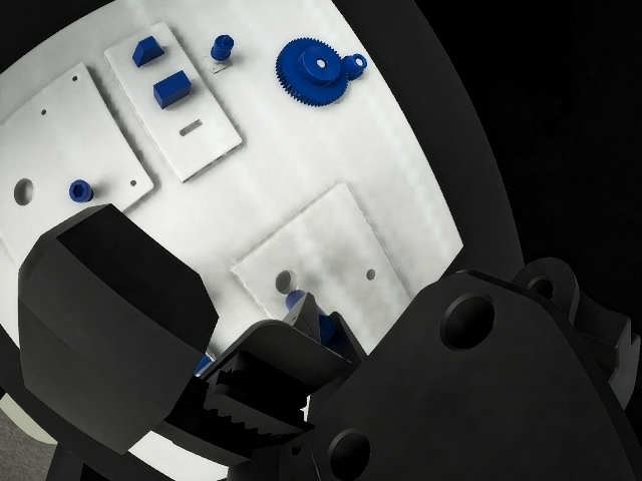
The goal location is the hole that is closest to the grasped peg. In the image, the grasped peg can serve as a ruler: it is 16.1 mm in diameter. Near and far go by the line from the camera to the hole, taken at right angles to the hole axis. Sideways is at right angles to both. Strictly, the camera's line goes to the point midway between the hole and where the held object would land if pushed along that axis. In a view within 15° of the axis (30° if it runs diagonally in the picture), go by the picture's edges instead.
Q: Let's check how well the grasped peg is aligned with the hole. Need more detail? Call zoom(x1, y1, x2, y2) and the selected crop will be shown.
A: zoom(240, 230, 350, 340)
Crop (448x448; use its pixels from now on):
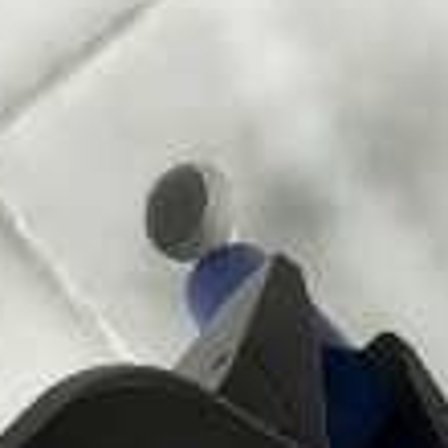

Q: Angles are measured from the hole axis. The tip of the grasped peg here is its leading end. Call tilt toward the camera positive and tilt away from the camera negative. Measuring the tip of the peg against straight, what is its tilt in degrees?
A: -9°

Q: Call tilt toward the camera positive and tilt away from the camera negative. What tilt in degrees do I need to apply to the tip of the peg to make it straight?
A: +9°
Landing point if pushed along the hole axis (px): (190, 267)
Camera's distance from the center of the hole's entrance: 20.2 cm
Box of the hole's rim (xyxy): [146, 163, 237, 261]
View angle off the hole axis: 24°
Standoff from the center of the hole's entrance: 18.3 mm
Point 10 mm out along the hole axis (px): (215, 223)
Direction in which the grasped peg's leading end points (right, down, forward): [-0.29, -0.09, 0.95]
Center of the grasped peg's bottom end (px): (234, 292)
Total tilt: 12°
